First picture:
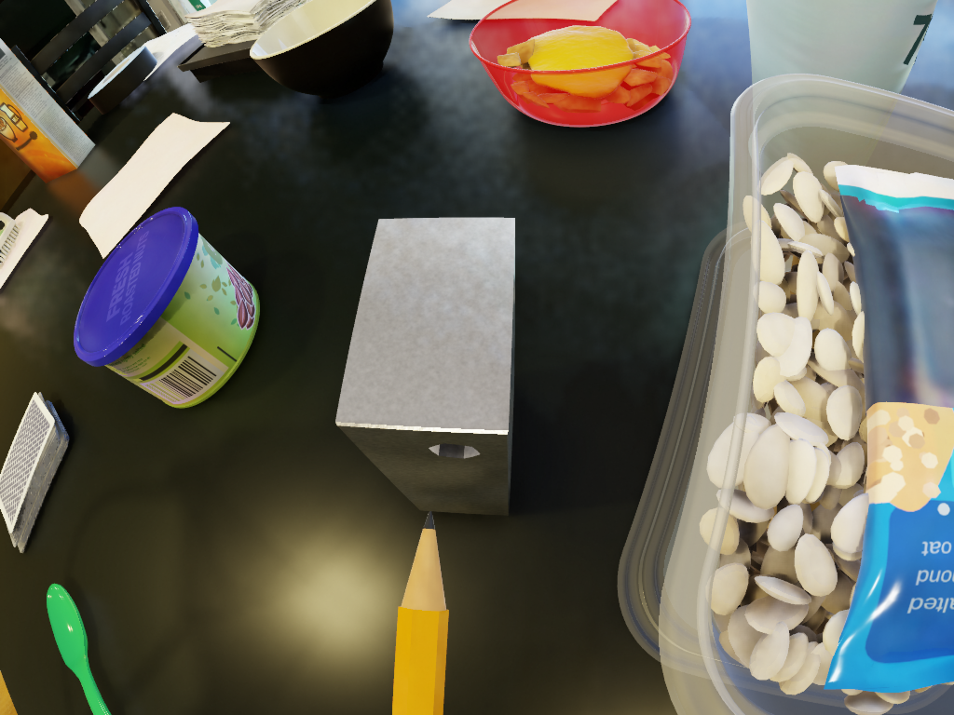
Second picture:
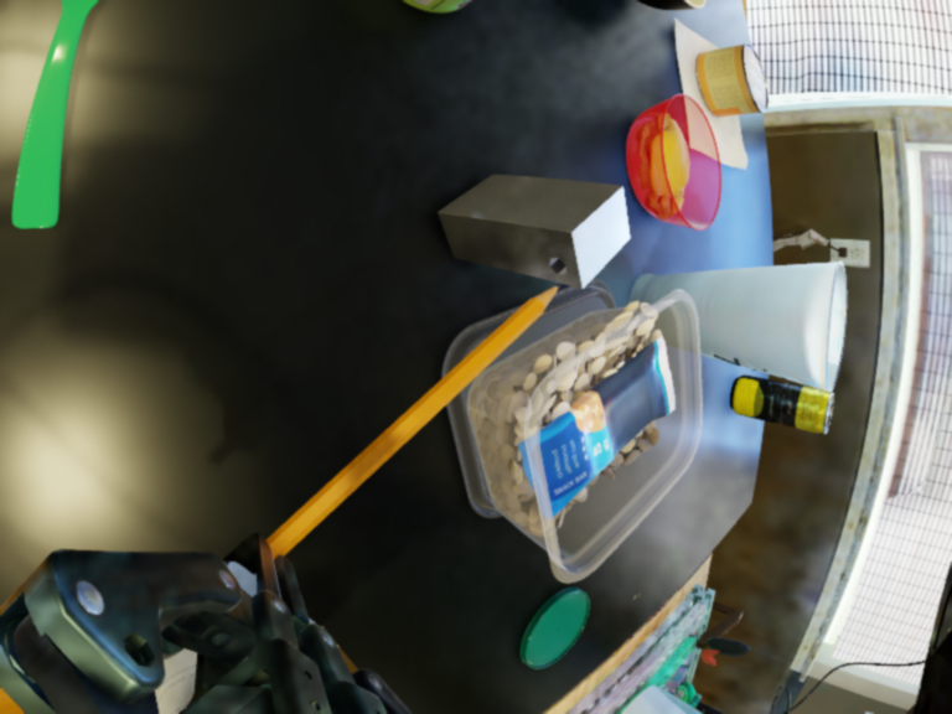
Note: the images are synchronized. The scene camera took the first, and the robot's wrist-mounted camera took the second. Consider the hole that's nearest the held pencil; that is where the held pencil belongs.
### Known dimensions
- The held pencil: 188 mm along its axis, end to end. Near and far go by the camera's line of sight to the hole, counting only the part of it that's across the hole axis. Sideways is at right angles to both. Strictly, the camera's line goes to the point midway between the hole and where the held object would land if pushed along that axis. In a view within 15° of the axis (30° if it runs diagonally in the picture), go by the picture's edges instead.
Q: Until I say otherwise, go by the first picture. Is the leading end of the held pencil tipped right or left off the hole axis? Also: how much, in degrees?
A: Left, 1°

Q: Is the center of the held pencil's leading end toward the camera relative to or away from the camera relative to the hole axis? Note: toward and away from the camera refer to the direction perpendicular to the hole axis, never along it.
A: Toward

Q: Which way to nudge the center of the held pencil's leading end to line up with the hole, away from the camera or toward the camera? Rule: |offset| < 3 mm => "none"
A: Away

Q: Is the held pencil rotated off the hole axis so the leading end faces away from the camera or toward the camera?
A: Toward

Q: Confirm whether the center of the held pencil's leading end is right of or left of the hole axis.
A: Left

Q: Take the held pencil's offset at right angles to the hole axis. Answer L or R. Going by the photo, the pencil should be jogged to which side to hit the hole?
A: R
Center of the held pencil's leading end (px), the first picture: [430, 511]
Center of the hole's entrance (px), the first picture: [454, 451]
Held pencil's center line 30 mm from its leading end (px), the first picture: [418, 691]
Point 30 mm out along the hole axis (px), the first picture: [442, 610]
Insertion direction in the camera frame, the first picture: [0.06, -0.89, 0.46]
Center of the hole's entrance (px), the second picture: [558, 266]
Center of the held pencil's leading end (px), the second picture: [560, 284]
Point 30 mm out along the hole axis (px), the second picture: [518, 303]
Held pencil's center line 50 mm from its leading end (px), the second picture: [481, 356]
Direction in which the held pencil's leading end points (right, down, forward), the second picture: [0.68, -0.62, 0.39]
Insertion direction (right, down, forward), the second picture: [0.65, -0.63, 0.42]
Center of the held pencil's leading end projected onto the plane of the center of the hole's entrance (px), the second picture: [576, 267]
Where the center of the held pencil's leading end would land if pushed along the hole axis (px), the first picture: [437, 432]
